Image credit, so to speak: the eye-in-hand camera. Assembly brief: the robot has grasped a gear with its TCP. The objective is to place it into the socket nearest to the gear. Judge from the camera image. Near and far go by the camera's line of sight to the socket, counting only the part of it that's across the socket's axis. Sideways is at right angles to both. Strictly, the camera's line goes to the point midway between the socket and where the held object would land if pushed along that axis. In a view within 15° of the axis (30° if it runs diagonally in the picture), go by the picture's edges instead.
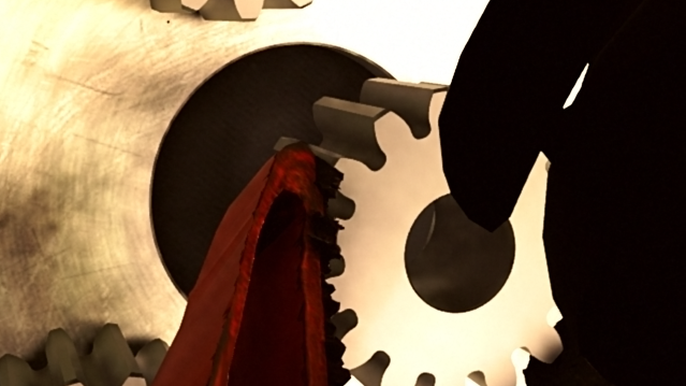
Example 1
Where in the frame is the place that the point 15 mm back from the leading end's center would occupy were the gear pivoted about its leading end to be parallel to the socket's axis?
(429, 238)

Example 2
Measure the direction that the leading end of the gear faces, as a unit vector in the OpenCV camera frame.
[-0.33, -0.05, 0.94]

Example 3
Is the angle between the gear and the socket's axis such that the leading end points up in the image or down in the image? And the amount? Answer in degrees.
0 degrees

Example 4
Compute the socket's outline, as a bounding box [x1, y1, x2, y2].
[155, 44, 437, 343]

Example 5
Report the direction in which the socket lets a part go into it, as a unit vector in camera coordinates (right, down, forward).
[-0.34, -0.06, 0.94]

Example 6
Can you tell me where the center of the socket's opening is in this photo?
(302, 194)

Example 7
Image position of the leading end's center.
(387, 218)

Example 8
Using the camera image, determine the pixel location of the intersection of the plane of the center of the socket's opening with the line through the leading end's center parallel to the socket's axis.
(338, 194)

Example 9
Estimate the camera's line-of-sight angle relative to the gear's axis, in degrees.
24 degrees

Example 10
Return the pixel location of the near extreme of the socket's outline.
(169, 127)

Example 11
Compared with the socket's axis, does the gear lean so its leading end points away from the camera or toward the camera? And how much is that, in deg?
Away, 1 degree

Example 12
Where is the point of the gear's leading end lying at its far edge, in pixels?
(498, 274)

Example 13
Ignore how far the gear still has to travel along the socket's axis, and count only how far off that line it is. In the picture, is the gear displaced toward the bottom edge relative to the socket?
No

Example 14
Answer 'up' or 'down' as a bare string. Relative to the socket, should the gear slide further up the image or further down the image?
down

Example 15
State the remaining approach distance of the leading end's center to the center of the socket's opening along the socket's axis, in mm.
22.0 mm

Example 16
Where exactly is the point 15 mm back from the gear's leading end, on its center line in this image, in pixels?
(428, 237)

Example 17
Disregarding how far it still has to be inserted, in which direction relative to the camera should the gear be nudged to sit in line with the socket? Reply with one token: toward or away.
toward

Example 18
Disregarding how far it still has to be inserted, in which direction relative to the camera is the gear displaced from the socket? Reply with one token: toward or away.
away
